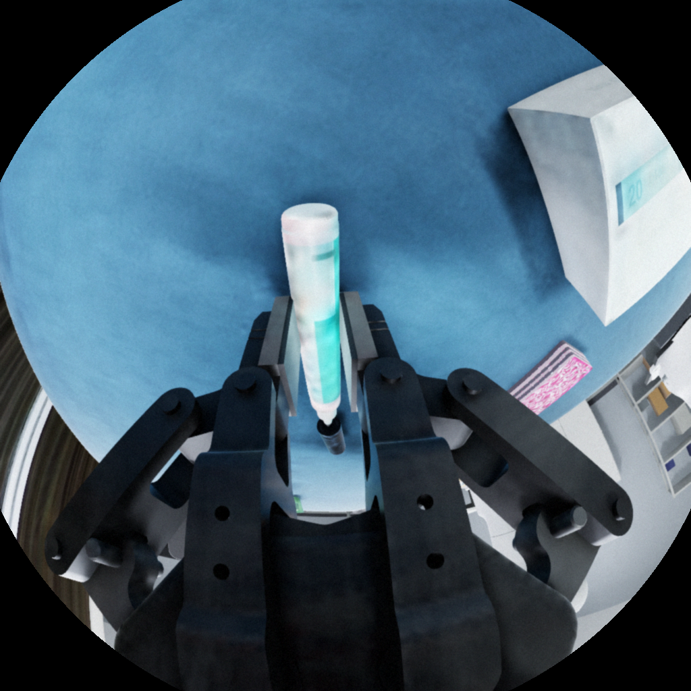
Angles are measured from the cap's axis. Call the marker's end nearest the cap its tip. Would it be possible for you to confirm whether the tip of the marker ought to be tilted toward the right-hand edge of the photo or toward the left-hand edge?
It ought to be tilted toward the right-hand edge.

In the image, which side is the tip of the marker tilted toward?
Left

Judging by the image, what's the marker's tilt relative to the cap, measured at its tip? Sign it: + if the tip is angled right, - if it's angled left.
-6°

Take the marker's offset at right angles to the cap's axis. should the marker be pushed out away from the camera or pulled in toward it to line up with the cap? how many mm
pushed out away from the camera, 2.3 mm

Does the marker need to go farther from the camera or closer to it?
Farther from the camera, by 2.3 mm.

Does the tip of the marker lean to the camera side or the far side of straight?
It leans to the far side, by 2°.
